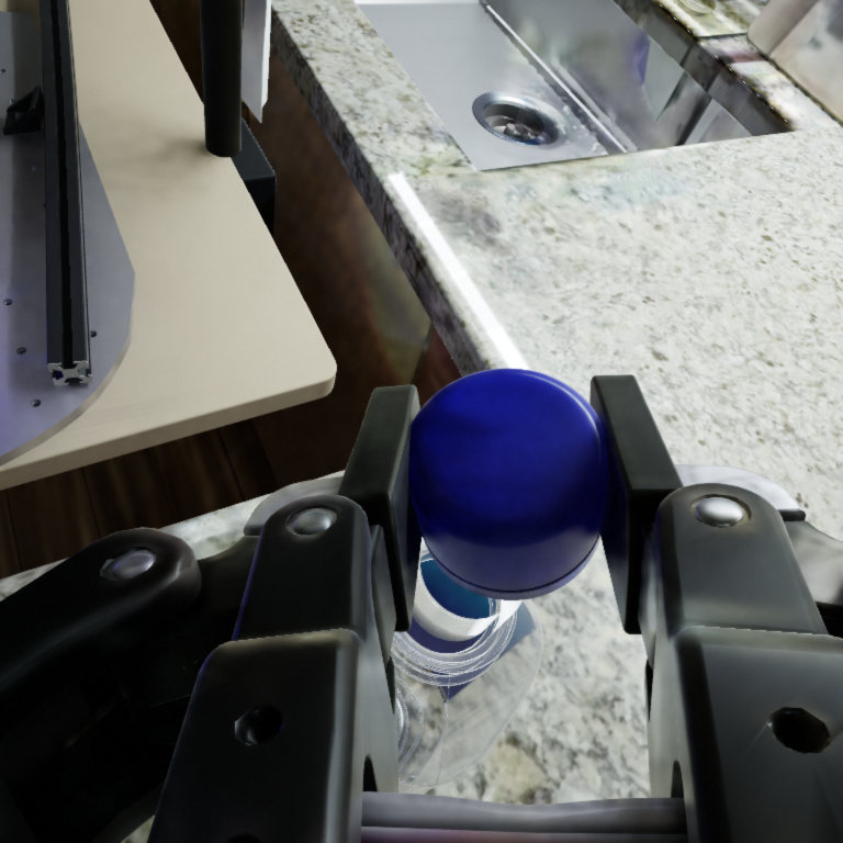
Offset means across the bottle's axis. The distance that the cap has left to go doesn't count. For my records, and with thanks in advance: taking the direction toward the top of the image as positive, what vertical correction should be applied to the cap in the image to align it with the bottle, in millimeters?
+2.3 mm
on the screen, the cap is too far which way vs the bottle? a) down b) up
a
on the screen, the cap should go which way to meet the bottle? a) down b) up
b
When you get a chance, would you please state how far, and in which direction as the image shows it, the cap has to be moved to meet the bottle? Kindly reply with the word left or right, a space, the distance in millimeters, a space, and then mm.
right 1.8 mm
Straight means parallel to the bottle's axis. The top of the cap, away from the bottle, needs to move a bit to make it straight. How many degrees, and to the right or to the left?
21° to the right
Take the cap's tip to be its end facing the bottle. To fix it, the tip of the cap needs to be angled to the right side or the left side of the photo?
It needs to be angled to the left side.
